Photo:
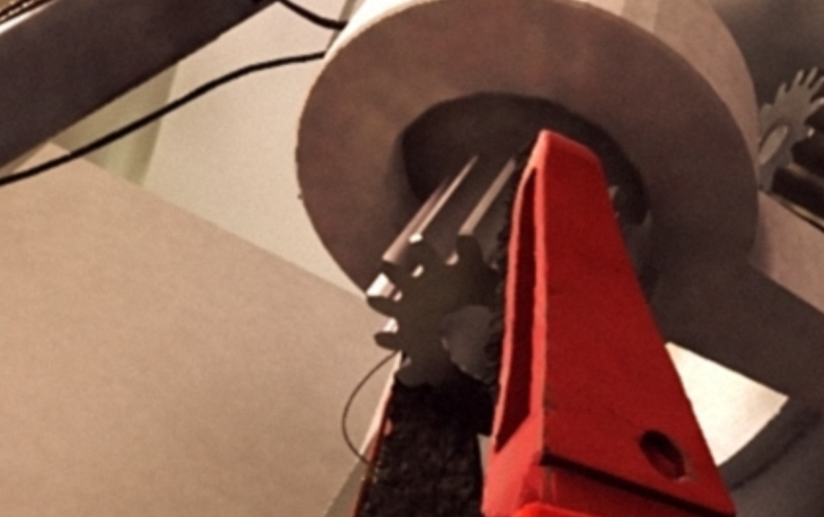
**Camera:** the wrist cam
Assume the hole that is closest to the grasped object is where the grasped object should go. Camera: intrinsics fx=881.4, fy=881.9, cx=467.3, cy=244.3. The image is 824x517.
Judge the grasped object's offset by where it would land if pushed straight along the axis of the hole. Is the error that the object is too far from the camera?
Yes
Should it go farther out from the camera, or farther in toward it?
Farther in toward the camera, 4 mm.
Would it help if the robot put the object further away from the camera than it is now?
No
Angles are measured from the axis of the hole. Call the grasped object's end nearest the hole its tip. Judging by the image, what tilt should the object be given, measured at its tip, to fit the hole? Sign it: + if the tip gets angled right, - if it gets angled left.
-9.0°
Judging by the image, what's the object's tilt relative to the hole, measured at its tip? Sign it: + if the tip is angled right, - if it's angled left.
9.0°
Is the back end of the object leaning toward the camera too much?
Yes
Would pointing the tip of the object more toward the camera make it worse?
No
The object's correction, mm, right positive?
-7 mm
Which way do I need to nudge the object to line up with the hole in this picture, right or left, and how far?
Left, 7 mm
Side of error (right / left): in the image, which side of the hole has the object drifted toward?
Right
